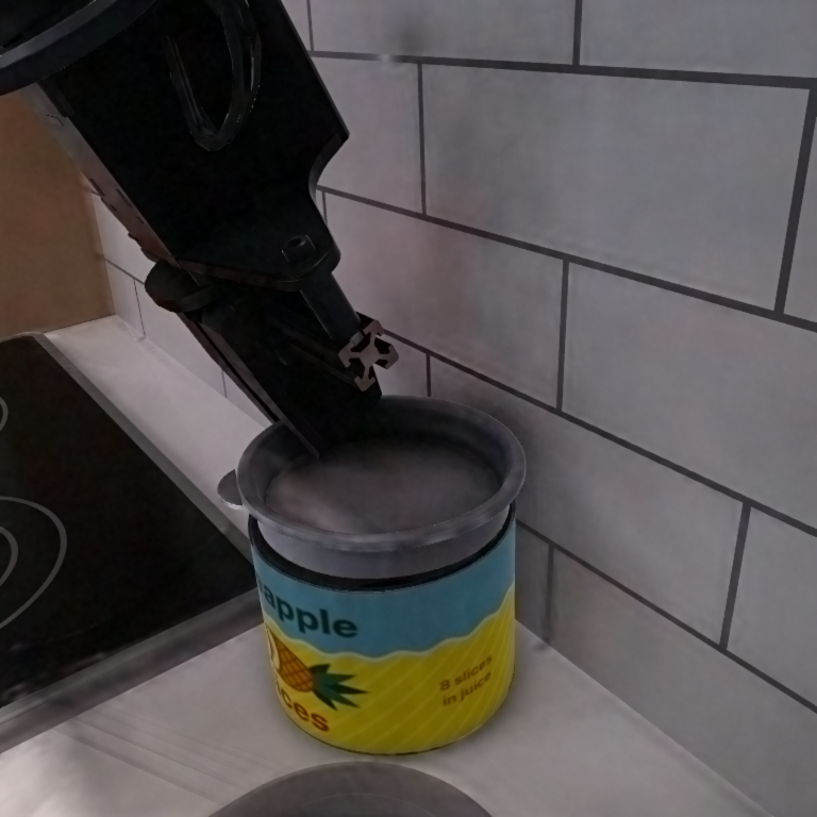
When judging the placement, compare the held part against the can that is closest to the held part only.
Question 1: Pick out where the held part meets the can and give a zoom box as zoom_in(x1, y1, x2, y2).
zoom_in(160, 280, 620, 740)
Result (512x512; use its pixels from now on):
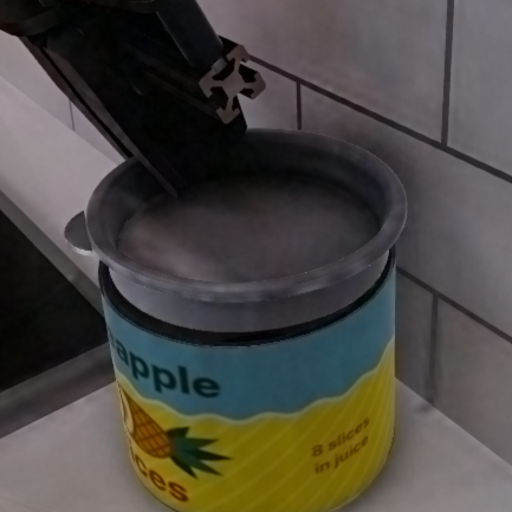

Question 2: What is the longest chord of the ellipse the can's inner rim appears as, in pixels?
279 px

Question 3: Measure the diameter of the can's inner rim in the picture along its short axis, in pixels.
157 px

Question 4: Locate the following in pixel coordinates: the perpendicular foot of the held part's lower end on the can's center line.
(245, 237)

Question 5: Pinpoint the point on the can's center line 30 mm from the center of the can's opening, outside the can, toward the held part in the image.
(236, 128)

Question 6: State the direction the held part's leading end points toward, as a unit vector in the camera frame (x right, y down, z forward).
[0.03, 0.89, 0.46]

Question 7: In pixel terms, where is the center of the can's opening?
(246, 251)

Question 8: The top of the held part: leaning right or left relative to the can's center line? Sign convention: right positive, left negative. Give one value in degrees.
1

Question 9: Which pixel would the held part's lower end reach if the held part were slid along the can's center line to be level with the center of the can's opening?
(250, 260)

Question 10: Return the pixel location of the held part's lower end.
(249, 245)

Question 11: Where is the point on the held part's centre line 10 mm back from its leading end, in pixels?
(246, 205)

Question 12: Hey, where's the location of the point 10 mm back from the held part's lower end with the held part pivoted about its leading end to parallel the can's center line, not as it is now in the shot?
(245, 205)

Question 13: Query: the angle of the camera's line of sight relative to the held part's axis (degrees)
57 degrees

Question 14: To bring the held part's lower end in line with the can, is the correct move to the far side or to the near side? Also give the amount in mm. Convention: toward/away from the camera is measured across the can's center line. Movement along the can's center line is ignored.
far side, 3.3 mm

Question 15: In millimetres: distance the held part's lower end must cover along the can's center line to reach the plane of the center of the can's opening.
3.8 mm
